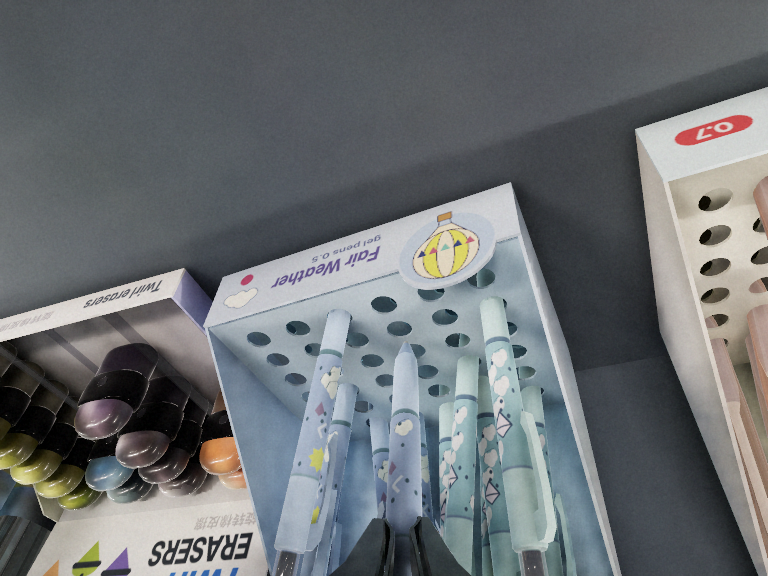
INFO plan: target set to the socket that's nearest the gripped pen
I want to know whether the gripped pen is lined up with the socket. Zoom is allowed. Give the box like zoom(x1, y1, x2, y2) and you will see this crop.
zoom(330, 290, 460, 420)
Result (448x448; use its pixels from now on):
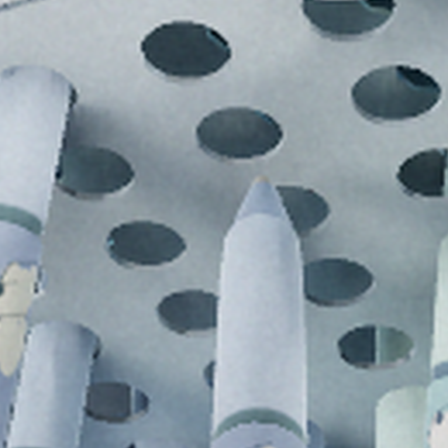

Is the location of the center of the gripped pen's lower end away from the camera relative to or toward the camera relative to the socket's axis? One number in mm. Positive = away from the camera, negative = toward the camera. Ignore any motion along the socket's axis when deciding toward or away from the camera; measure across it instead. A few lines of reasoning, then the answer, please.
Leading end at (262, 182), socket at (239, 136)
Gap along the axis ≈ 5.8 mm
Pushed straight in, it lands at (263, 149)
Its miss has a component of 12.7 px away from the camera
Scale that way ≈ 4.97 px/mm
Offset = 12.7 / 4.97 = 2.6 mm
Answer: 2.6

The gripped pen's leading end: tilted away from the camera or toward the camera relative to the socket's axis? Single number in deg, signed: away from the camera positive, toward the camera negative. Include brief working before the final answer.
If it were straight, the gripped pen would be seen about 50° from end-on
It's seen about 34° from end-on
Its tail end leans 50 - 34 = 16° toward the camera, so its leading end points away from the camera
Answer: 16

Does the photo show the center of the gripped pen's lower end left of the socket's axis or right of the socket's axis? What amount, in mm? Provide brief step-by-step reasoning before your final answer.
Leading end at (262, 182), socket at (239, 136)
Gap along the axis ≈ 5.8 mm
Pushed straight in, it lands at (263, 149)
Its miss has a component of 24.4 px right
Scale that way ≈ 7.49 px/mm
Offset = 24.4 / 7.49 = 3.3 mm
Answer: Right, 3.3 mm

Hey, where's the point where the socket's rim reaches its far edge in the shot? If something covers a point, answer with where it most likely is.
(238, 165)

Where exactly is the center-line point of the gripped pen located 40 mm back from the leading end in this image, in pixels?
(259, 383)

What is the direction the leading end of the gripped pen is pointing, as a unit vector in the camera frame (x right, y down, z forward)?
[0.05, -0.48, 0.88]

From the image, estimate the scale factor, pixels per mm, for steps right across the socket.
7.5

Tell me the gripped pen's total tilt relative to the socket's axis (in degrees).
16°
